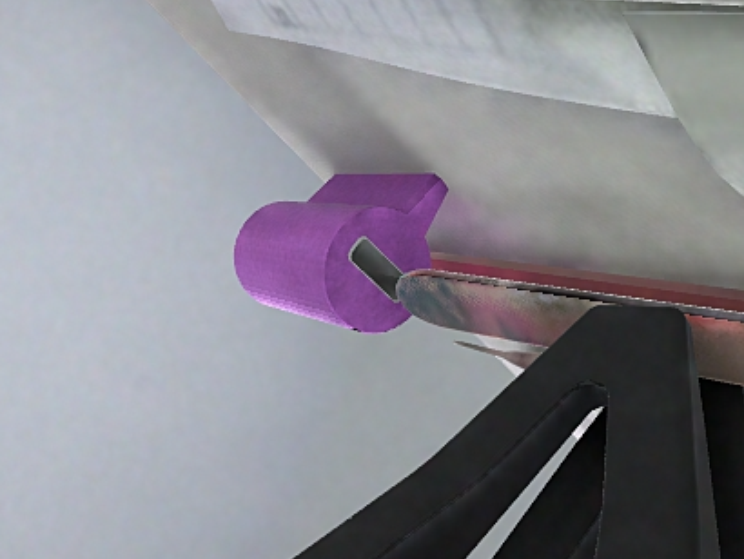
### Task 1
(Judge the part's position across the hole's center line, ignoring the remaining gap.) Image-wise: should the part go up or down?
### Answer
Up

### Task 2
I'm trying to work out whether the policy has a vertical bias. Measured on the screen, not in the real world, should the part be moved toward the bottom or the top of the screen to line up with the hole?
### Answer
Top

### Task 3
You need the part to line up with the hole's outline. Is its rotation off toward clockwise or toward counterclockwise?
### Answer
It's off toward clockwise.

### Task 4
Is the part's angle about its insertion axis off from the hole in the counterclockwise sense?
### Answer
No.

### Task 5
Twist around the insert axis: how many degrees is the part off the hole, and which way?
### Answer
23°, clockwise

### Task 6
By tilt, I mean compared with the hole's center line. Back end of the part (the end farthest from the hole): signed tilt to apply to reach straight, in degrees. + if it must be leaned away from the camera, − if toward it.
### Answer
-7°

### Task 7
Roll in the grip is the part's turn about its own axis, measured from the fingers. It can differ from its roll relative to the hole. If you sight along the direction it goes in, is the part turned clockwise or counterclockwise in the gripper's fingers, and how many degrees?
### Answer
Clockwise, 21 degrees

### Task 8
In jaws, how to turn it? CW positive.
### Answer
-21°

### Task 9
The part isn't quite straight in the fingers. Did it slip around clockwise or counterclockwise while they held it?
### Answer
It slipped around clockwise, 21 degrees.

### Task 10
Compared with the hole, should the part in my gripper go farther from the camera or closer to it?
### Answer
It should go closer to the camera.

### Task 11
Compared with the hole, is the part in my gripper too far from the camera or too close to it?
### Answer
It's too far from the camera.
